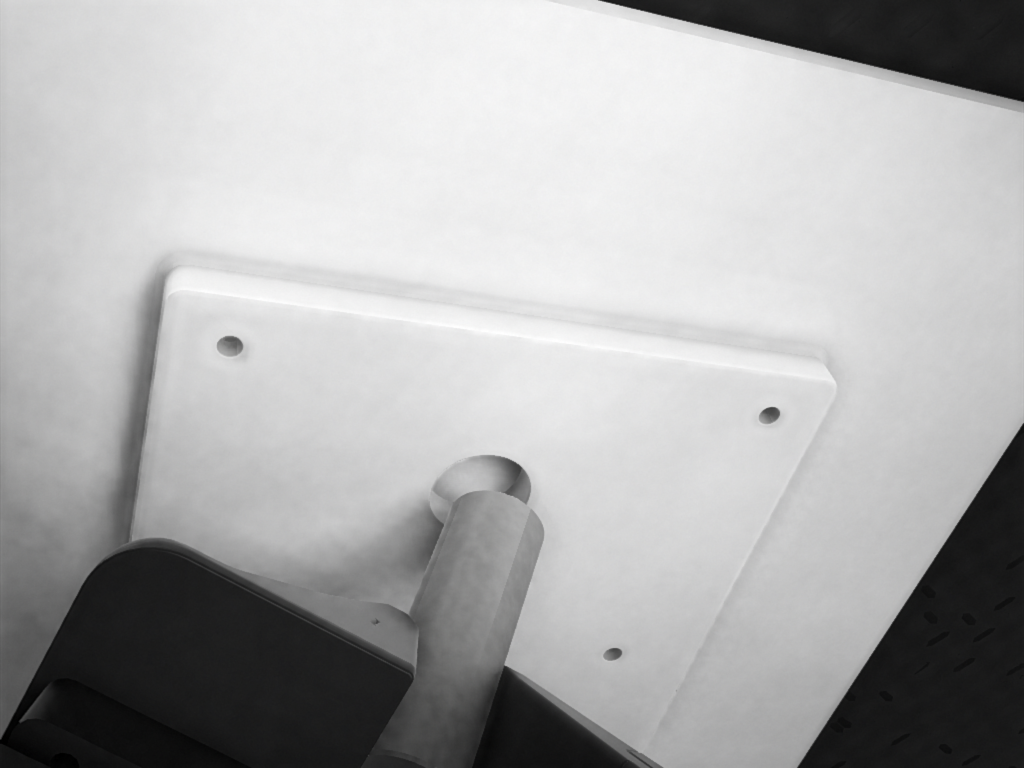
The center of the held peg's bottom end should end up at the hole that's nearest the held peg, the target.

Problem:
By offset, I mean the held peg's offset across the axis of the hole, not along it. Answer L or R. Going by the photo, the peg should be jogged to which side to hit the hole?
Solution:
L
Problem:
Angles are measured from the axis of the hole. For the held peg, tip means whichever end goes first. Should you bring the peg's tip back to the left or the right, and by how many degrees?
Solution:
The left, 25°
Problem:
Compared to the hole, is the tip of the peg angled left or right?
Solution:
Right.
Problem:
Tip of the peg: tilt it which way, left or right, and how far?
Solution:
25° to the left
